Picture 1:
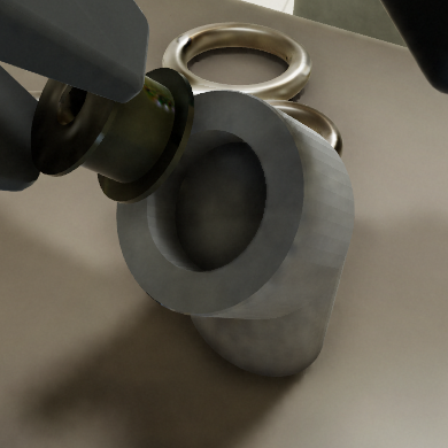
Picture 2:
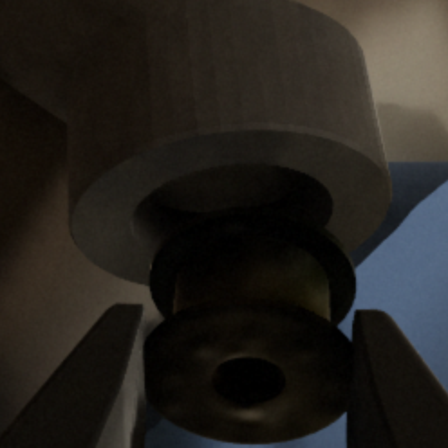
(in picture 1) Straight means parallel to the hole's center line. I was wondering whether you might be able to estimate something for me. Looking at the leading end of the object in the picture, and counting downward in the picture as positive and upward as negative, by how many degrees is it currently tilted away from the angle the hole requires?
+4°
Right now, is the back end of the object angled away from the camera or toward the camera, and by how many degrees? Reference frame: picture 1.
Away from the camera, 16 degrees
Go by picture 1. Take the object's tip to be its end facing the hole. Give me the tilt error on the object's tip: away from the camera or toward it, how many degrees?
Toward the camera, 16°
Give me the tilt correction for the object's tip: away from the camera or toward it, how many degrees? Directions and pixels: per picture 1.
Away from the camera, 16°
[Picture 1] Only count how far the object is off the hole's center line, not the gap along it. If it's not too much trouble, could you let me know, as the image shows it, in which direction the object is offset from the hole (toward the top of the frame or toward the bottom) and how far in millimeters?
Toward the top of the frame, 6 mm
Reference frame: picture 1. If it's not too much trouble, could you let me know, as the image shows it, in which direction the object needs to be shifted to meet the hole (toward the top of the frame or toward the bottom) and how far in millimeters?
Toward the bottom of the frame, 6 mm
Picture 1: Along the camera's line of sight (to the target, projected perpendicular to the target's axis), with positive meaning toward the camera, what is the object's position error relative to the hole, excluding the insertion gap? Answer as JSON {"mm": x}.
{"mm": -5}
